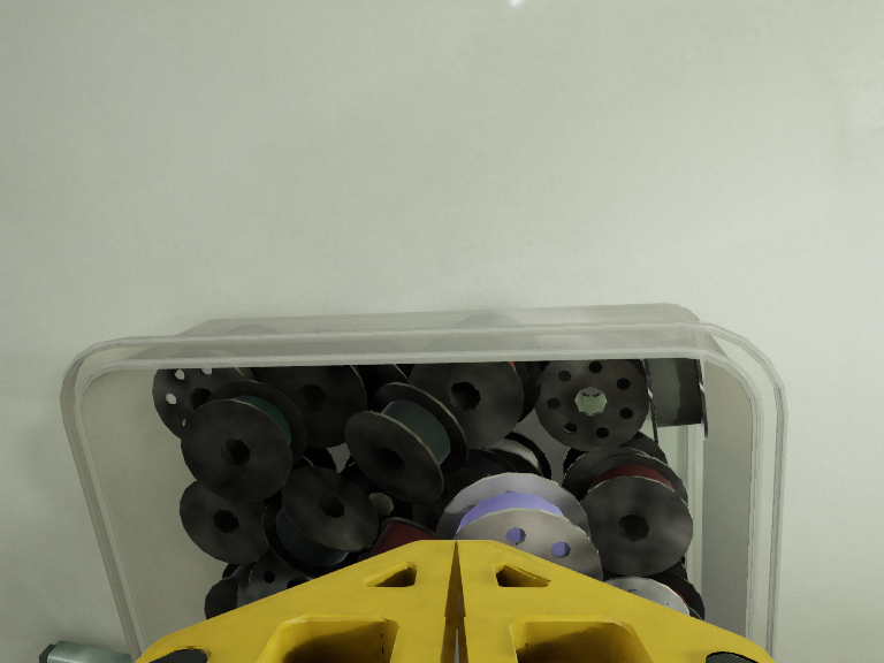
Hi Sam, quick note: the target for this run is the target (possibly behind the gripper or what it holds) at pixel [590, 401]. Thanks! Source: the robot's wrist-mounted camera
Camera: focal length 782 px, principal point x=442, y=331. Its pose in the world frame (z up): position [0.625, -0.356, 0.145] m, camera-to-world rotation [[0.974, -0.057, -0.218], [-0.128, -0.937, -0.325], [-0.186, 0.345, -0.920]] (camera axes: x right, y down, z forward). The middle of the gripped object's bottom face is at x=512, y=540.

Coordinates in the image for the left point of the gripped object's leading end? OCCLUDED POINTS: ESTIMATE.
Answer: x=435, y=537

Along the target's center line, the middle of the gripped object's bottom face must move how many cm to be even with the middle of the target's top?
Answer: 4.4 cm

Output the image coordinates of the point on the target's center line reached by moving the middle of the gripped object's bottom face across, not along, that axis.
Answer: x=587, y=541

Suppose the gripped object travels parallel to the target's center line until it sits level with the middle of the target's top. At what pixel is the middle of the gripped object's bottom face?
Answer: x=536, y=402

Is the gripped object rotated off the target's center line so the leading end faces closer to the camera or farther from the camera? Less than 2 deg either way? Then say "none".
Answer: none

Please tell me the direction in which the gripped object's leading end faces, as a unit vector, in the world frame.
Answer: [-0.19, 0.02, -0.98]

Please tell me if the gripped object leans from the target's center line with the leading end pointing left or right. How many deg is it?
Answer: 11.0 deg left

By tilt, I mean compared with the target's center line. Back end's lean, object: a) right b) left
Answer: a

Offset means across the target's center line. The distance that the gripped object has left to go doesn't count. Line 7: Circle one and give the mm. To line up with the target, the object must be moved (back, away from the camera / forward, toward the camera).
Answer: Forward, toward the camera, 1 mm

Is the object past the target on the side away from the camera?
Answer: Yes

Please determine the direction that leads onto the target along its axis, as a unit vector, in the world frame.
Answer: [0.00, 0.00, -1.00]

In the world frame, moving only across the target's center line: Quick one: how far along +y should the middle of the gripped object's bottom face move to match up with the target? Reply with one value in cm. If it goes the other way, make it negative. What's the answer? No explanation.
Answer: 0.0

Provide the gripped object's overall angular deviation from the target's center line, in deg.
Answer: 11.1
